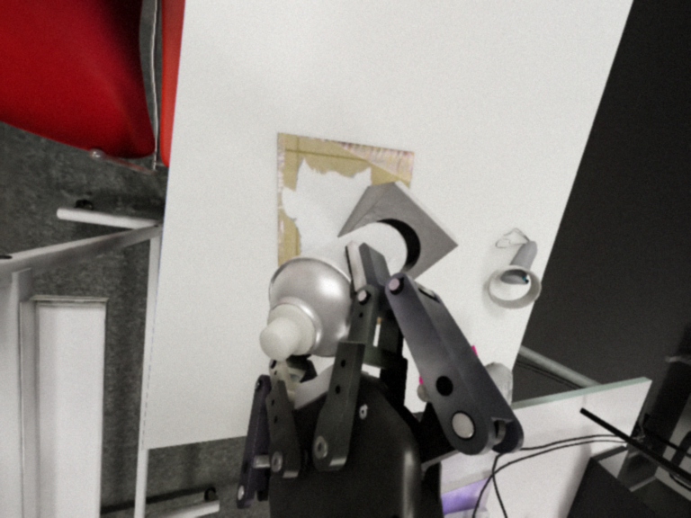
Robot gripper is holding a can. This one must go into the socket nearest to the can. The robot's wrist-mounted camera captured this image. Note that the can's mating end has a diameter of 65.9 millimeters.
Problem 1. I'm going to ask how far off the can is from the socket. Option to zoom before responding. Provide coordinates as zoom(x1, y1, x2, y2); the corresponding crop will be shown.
zoom(200, 180, 520, 500)
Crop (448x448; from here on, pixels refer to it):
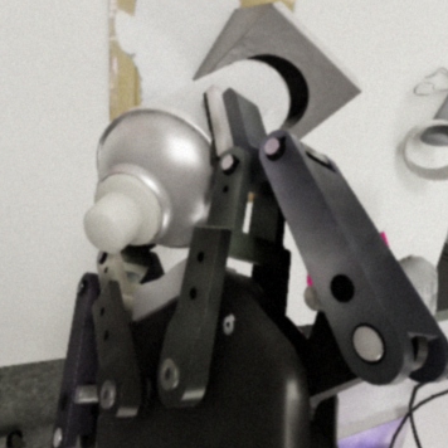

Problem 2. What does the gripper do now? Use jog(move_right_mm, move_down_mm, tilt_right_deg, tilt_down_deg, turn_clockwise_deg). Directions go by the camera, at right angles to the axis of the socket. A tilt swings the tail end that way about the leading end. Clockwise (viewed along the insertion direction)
jog(12.7, -3.6, 3, 4, 0)

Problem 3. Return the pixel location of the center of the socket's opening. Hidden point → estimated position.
(265, 95)

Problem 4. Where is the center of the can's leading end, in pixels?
(248, 100)

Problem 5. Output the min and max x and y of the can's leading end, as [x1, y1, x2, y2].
[210, 59, 289, 138]

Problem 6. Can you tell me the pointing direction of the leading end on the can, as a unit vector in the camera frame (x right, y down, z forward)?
[0.38, -0.27, 0.88]

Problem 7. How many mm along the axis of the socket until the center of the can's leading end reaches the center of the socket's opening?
Hard to tell from this far: probably 0 to 16 mm. A closer look would settle it.

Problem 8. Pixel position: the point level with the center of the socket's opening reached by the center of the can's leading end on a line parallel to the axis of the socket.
(249, 98)

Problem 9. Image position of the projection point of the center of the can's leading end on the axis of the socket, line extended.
(264, 97)
